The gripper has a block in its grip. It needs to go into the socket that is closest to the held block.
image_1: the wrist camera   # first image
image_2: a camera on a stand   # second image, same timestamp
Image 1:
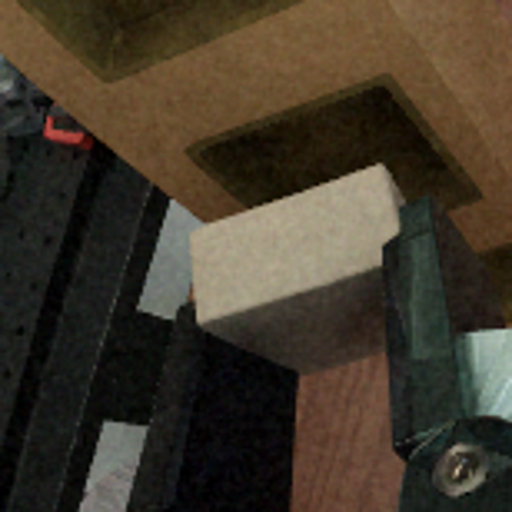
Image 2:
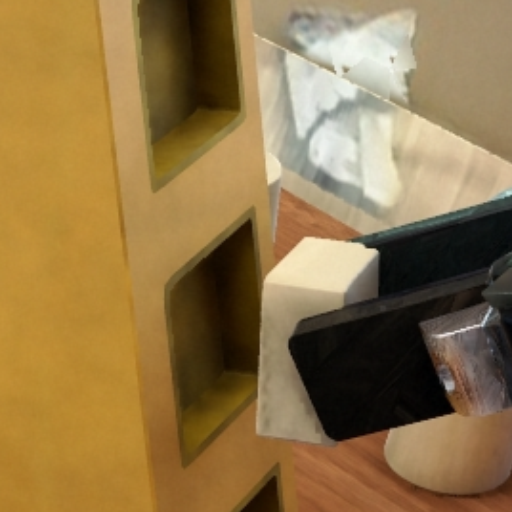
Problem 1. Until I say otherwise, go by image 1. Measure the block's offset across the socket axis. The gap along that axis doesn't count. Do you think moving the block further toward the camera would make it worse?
Yes

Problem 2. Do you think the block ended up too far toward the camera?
Yes

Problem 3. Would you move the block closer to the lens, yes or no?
No

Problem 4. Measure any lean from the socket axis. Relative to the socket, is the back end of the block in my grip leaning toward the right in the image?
Yes

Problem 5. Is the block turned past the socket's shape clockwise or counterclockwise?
clockwise

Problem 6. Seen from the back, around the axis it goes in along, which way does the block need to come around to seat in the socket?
Counterclockwise

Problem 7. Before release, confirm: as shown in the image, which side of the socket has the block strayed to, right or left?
Left
